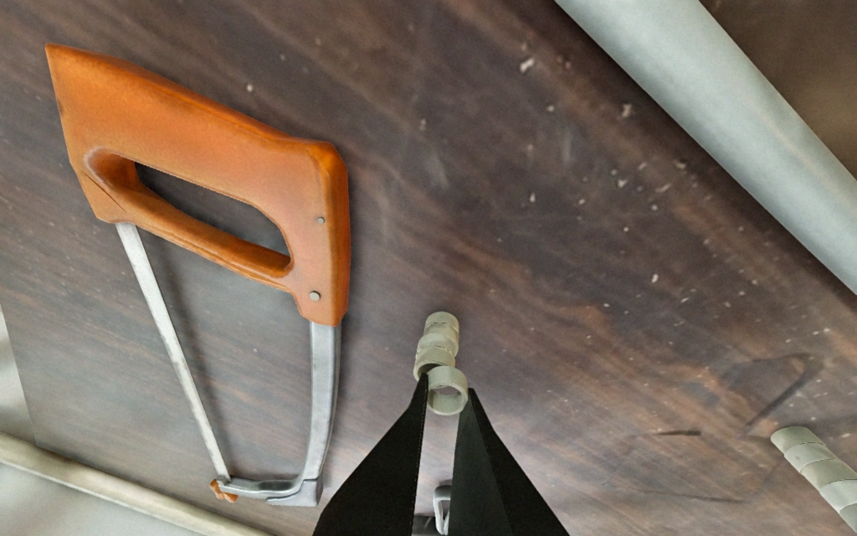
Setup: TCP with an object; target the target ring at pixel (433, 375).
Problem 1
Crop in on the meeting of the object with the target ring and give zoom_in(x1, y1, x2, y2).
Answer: zoom_in(400, 330, 510, 440)
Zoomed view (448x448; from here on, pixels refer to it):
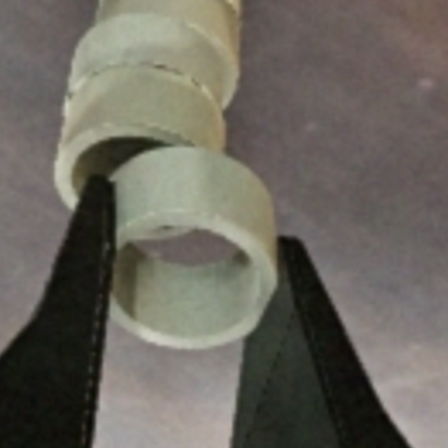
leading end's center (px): (186, 213)
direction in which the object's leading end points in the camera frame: [0.09, -0.38, 0.92]
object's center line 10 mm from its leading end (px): (184, 280)
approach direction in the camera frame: [0.11, -0.47, 0.88]
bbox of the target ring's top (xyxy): [54, 123, 222, 241]
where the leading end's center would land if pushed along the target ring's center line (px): (187, 190)
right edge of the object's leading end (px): (273, 222)
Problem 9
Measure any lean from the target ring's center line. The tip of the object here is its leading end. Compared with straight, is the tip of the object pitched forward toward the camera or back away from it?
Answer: The tip is pitched back away from the camera.
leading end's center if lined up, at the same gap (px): (135, 207)
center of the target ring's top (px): (137, 184)
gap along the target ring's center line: 3 mm
